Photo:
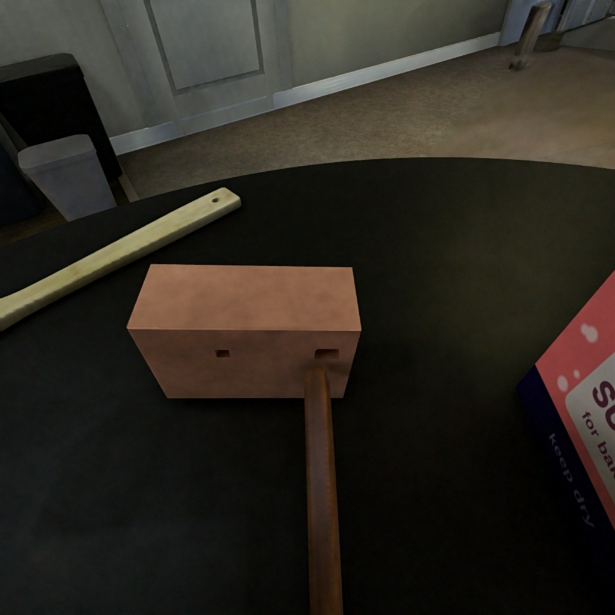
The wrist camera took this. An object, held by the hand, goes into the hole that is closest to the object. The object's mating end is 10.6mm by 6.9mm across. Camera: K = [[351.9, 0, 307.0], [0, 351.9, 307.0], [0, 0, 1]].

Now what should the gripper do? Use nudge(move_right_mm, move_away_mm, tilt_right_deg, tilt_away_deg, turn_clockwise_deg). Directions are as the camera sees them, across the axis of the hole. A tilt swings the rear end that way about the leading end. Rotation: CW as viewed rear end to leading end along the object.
nudge(5.6, -5.8, 0, -5, 23)
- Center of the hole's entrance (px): [328, 354]
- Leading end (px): [316, 369]
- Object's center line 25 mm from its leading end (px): [318, 426]
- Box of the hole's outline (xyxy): [314, 348, 342, 359]
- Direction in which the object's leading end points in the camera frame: [-0.03, -0.82, 0.57]
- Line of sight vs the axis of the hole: 57.6 degrees
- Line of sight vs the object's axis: 65.3 degrees
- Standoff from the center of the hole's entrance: 4 mm
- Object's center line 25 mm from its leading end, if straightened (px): [318, 424]
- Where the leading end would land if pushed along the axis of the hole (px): [315, 361]
